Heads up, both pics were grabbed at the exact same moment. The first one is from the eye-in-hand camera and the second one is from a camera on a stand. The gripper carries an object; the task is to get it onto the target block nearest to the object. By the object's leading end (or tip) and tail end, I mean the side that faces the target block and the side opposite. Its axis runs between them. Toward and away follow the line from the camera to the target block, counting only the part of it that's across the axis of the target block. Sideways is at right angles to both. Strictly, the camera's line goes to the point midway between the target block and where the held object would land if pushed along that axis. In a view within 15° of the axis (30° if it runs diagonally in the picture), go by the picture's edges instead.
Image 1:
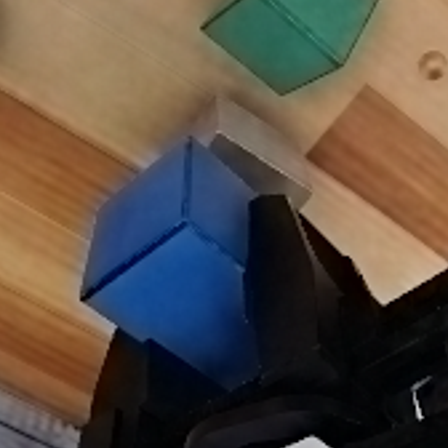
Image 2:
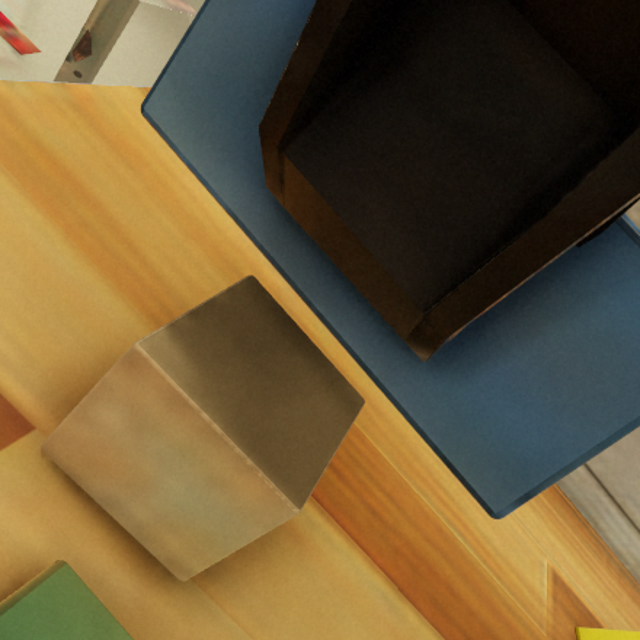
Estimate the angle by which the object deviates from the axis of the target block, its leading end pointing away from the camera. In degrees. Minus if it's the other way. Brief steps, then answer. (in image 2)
Leading end at (356, 298)
10 mm back along its center line: (409, 244)
If it were straight, that would be at (412, 252)
The difference has a component of 3.2 px away from the camera
At about 2.63 px/mm, that's 3.2 / 2.63 = 1.2 mm
Its tail end leans asin(1.2 / 10) = 7° that way, so its leading end points toward the camera
Final answer: -7
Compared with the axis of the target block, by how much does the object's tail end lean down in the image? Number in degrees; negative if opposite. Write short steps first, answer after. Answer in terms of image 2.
Leading end at (356, 298)
10 mm back along its center line: (409, 244)
If it were straight, that would be at (412, 252)
The difference has a component of 8.1 px up in the image
At about 8.11 px/mm, that's 8.1 / 8.11 = 1.0 mm
Its tail end leans asin(1.0 / 10) = 6° that way, so its leading end points down in the image
Final answer: -6
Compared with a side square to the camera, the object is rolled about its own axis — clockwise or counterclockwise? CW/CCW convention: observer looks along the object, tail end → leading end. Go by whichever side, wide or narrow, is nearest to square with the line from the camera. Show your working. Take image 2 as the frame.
Across its leading end, its midline runs from (213, 135) to (509, 473)
Square to the camera, that would run from (184, 128) to (511, 452)
So it's rolled about 12° clockwise
Final answer: clockwise
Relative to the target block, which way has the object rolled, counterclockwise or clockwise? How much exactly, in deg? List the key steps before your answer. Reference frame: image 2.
Across its leading end, its midline runs from (213, 135) to (509, 473)
Matched to the target block, that would run from (182, 128) to (511, 450)
So it's rolled about 13° clockwise
Final answer: clockwise, 13°
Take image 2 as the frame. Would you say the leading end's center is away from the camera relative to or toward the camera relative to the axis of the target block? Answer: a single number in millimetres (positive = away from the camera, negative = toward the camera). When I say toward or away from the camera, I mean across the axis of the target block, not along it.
1.2
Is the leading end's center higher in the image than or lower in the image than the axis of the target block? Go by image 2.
higher
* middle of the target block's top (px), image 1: (233, 206)
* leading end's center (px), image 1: (235, 250)
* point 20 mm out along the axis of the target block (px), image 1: (235, 249)
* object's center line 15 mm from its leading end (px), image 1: (237, 297)
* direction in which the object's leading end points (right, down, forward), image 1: [0.04, -0.70, 0.71]
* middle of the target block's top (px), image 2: (274, 377)
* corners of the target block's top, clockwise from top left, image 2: (130, 340), (251, 269), (370, 401), (303, 517)
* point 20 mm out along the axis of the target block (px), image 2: (369, 299)
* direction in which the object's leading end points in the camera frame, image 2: [-0.68, 0.63, 0.38]
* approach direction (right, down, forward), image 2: [-0.71, 0.51, 0.48]
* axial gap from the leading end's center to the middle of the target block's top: 18.0 mm
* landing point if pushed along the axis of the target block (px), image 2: (272, 367)
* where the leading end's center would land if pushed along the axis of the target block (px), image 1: (233, 212)
